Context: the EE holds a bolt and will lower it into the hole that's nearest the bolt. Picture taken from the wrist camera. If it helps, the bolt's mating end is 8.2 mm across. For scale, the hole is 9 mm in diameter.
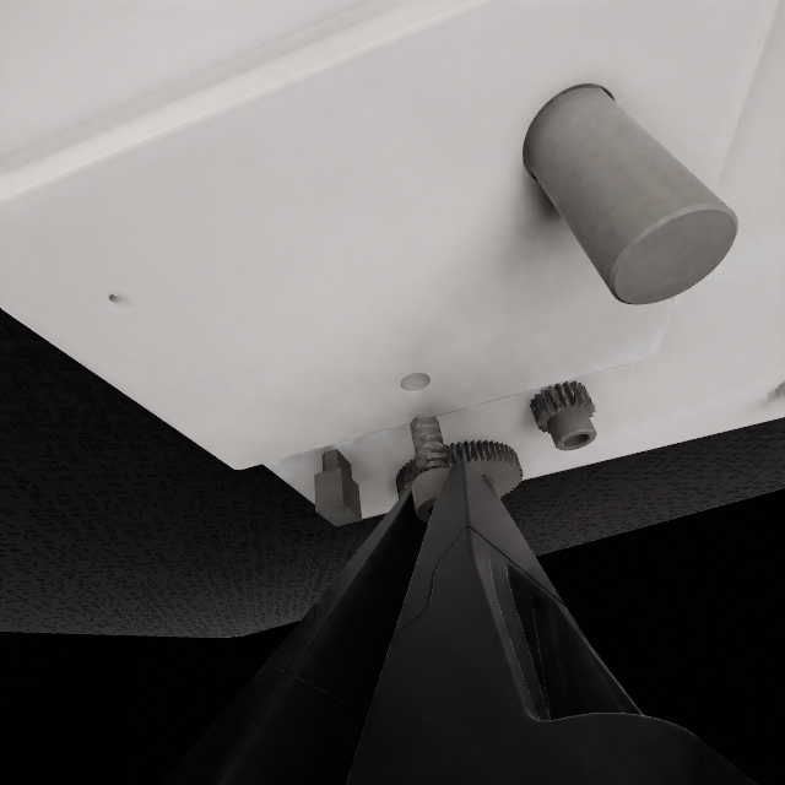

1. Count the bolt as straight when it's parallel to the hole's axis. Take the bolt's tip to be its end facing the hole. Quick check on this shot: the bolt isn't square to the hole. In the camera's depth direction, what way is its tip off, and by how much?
Away from the camera, 11°
